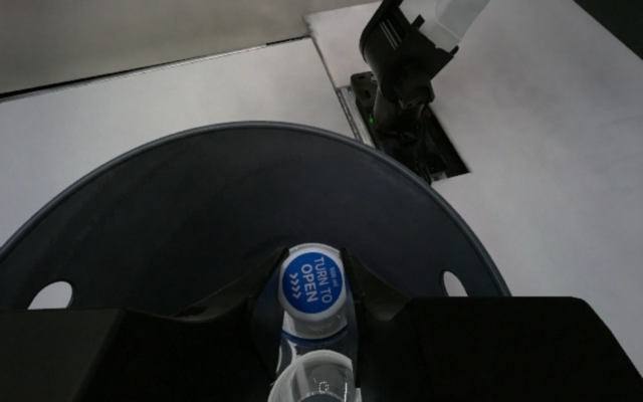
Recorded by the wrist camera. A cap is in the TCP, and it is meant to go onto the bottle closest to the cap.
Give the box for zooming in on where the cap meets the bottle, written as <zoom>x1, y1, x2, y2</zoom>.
<zoom>220, 190, 390, 360</zoom>
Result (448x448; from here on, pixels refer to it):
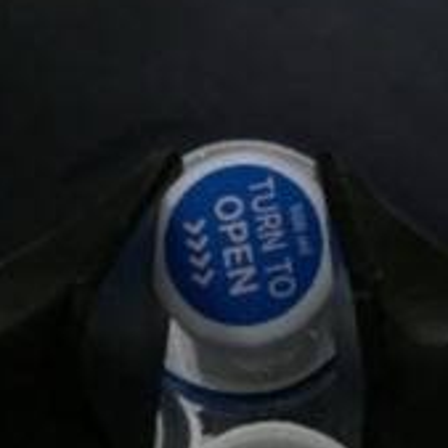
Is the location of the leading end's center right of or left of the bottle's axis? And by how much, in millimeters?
Right, 3.4 mm
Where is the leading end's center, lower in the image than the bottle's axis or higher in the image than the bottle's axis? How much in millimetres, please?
Lower, 9.2 mm
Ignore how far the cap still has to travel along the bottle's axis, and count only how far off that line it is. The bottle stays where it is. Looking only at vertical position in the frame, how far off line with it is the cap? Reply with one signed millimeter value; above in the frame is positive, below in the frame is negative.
-9.2 mm
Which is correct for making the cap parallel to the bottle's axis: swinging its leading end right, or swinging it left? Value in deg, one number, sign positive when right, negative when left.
-1
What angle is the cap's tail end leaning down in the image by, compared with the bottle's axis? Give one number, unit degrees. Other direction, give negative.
-1
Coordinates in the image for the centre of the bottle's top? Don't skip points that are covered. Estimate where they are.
(231, 211)
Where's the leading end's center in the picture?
(249, 261)
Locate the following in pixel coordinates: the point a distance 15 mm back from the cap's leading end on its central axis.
(244, 243)
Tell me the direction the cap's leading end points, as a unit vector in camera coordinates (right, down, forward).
[0.04, 0.46, 0.89]
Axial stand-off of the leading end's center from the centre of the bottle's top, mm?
Can't tell exactly from nearly end-on: about 0 to 14 mm. A look from the side would help.
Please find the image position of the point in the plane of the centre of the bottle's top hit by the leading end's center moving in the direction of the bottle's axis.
(250, 264)
